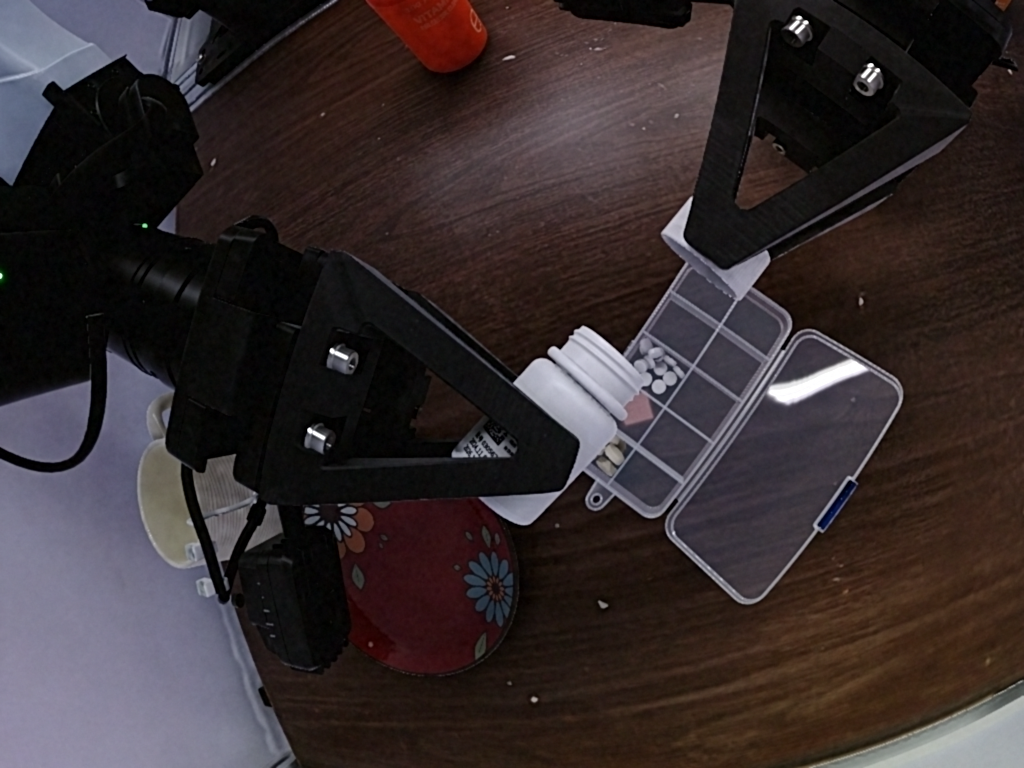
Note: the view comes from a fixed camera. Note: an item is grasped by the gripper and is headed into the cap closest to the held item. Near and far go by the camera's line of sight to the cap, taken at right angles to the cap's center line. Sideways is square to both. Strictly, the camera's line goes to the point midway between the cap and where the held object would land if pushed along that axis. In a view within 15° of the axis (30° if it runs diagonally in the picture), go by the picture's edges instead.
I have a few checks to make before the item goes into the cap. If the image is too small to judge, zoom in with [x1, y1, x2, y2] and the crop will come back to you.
[530, 200, 860, 530]
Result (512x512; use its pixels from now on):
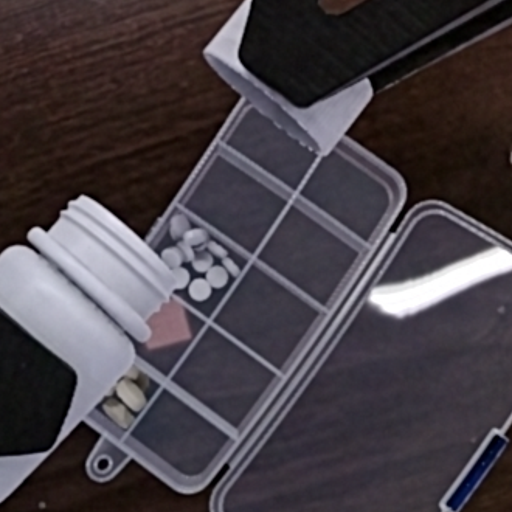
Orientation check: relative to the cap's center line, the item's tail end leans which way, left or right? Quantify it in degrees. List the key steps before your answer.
Leading end at (130, 239)
20 mm back along its center line: (59, 317)
If it were straight, that would be at (64, 317)
The difference has a component of 3.0 px left
At about 5.19 px/mm, that's 3.0 / 5.19 = 0.6 mm
Its tail end leans asin(0.6 / 20) = 2° that way, so its leading end points right
So: 2° left
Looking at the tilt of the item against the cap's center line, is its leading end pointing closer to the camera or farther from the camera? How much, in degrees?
13° farther
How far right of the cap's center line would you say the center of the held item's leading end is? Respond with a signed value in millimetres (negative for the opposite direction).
-3.2
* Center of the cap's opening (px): (264, 104)
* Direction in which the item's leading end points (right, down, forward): [0.67, -0.74, -0.08]
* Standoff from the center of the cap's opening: 36.0 mm
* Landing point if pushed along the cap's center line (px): (251, 93)
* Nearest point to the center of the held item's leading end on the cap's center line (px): (142, 250)
